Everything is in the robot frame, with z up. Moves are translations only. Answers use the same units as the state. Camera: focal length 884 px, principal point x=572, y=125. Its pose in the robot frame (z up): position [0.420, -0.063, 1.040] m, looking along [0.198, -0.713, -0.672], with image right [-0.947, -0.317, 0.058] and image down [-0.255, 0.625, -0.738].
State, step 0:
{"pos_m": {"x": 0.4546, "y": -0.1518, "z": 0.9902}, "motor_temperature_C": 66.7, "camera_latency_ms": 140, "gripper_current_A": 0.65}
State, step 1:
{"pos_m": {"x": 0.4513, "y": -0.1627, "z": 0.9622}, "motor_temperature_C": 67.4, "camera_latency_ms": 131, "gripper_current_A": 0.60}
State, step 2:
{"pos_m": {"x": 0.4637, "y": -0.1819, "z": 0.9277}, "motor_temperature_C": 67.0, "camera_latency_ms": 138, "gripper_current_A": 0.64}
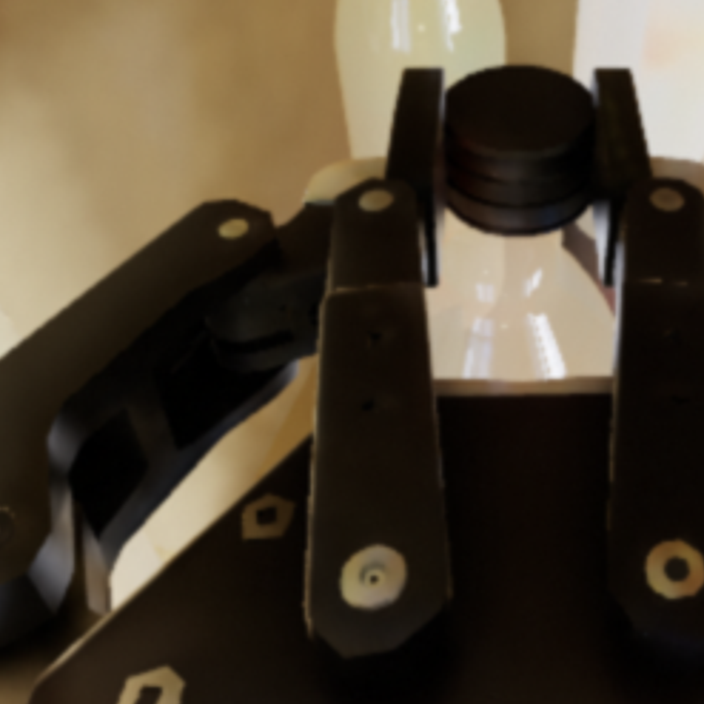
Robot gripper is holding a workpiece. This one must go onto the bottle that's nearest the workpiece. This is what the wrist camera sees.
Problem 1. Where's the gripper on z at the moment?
0.9277

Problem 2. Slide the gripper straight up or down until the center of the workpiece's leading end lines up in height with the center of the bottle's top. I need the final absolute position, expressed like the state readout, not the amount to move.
{"x": 0.4637, "y": -0.1819, "z": 0.9241}

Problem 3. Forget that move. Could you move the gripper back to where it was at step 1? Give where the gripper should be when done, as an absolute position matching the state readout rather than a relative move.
{"x": 0.4513, "y": -0.1627, "z": 0.9622}

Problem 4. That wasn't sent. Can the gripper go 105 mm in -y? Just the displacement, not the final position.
{"x": 0.0000, "y": -0.1050, "z": 0.0000}
